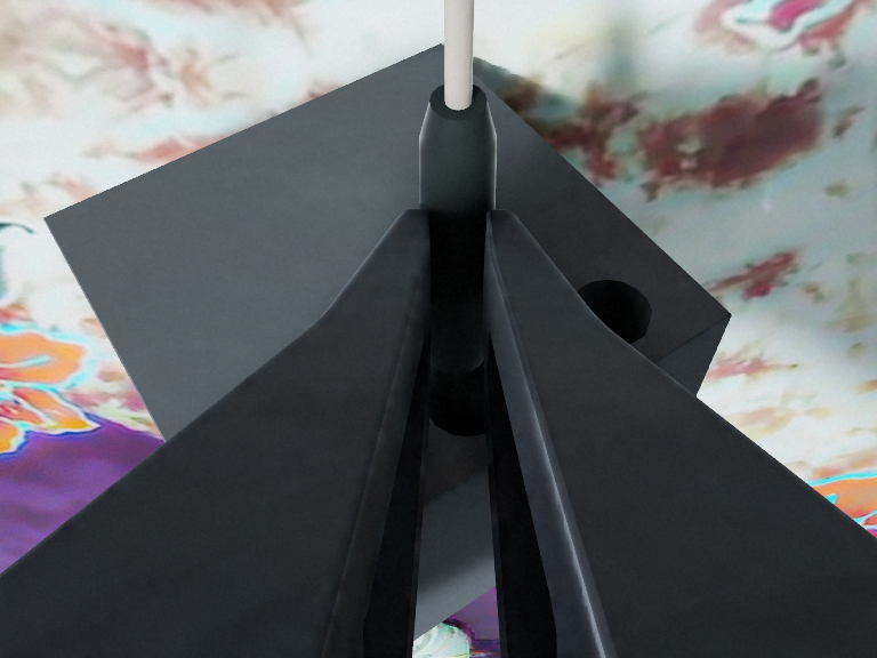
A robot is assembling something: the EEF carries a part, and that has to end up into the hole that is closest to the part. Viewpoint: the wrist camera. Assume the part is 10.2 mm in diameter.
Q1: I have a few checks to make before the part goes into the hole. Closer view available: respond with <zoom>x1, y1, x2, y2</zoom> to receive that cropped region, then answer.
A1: <zoom>290, 170, 650, 530</zoom>
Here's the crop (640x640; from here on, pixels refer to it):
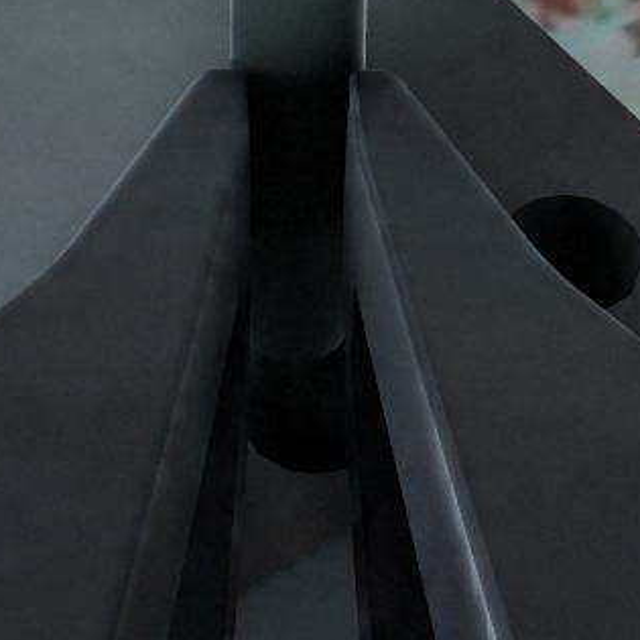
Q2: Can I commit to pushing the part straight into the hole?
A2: Not yet. Shift the part 2 mm to the right and 6 mm toward the viewer. Then guide it straight in.
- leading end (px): (294, 326)
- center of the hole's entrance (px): (314, 404)
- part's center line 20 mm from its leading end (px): (296, 181)
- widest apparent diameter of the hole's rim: 157 px
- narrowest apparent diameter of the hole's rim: 134 px
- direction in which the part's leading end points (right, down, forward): [0.01, 0.56, 0.83]
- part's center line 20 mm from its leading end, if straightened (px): (294, 178)
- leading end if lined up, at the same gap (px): (314, 391)
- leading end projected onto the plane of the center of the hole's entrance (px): (294, 341)
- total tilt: 1°
